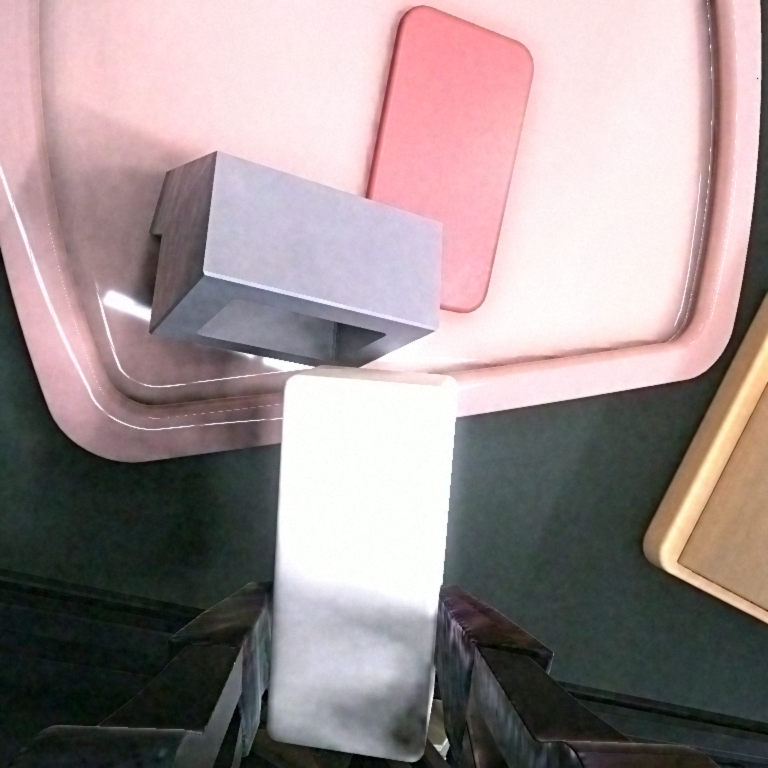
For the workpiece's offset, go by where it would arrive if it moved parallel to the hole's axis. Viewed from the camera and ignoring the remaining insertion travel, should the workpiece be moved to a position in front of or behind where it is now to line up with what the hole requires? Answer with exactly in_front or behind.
behind
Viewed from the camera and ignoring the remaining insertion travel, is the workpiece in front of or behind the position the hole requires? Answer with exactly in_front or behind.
in_front
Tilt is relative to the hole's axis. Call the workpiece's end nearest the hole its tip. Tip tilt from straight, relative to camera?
22° toward the camera.
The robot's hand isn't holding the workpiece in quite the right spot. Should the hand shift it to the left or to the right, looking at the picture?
It should shift it to the left.
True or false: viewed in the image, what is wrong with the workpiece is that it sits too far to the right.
True
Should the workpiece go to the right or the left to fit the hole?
It should go to the left.
